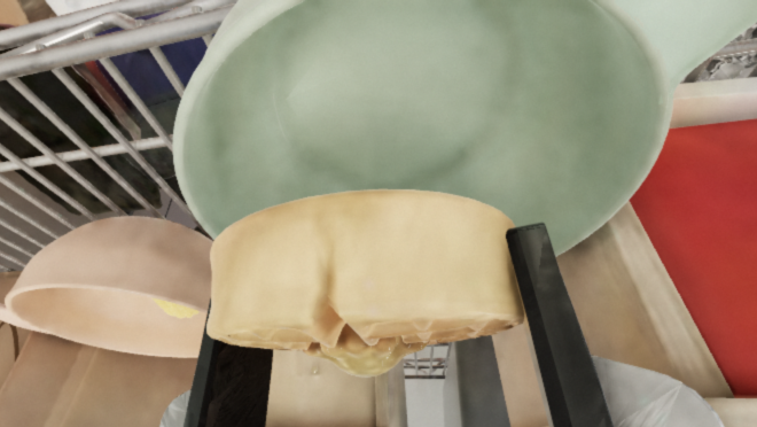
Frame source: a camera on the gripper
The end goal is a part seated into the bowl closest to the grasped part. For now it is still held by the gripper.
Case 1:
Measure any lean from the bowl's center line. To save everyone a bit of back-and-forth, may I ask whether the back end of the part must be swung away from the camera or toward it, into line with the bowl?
Toward
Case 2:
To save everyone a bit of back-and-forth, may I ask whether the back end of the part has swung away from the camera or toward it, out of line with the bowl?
Away
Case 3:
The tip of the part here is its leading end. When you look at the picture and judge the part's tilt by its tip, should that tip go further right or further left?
The tip should go further right.
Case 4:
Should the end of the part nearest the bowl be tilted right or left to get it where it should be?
right
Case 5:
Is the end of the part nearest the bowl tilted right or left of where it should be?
left
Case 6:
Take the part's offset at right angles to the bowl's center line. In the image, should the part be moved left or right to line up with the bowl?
Right
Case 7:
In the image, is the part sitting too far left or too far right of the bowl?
Left
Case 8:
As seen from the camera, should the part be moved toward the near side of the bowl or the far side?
far
